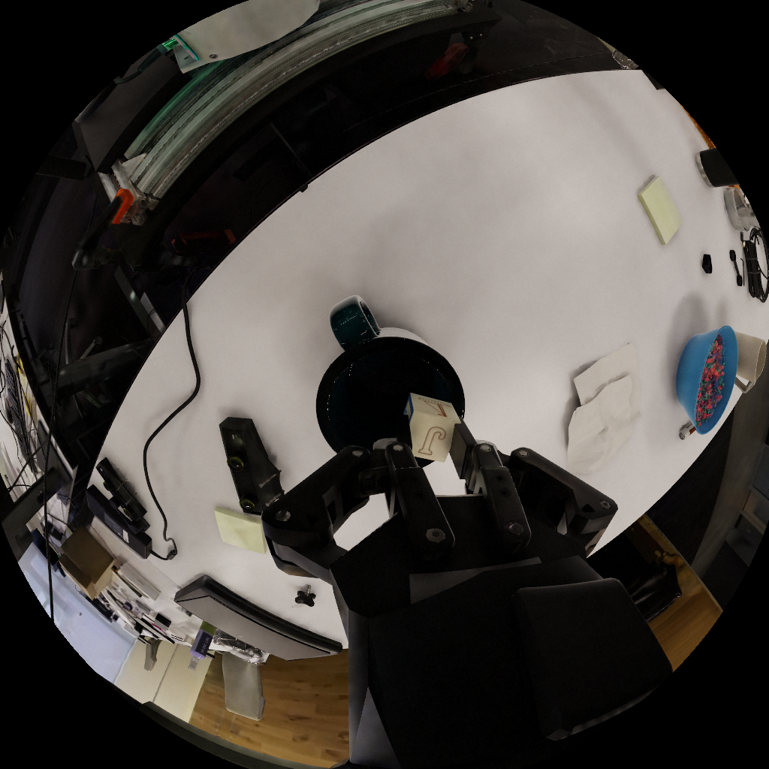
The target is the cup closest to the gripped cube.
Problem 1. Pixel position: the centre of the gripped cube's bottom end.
(424, 416)

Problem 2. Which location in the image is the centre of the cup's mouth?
(390, 413)

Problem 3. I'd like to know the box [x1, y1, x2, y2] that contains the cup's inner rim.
[328, 352, 452, 465]

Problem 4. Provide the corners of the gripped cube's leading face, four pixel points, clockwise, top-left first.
(409, 392), (451, 402), (437, 439), (397, 430)

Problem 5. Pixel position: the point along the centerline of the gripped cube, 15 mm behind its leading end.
(427, 427)

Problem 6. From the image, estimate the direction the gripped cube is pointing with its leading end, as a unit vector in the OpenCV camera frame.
[0.02, -0.32, 0.95]

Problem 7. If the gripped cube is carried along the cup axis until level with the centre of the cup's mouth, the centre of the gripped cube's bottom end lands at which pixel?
(424, 416)

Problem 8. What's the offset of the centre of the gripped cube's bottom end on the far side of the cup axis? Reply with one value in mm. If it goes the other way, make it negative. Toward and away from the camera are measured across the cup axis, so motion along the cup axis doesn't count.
6.1

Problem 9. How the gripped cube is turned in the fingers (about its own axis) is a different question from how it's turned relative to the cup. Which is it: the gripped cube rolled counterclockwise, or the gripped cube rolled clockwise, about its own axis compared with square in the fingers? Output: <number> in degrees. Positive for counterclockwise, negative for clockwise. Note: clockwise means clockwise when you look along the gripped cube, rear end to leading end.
-13
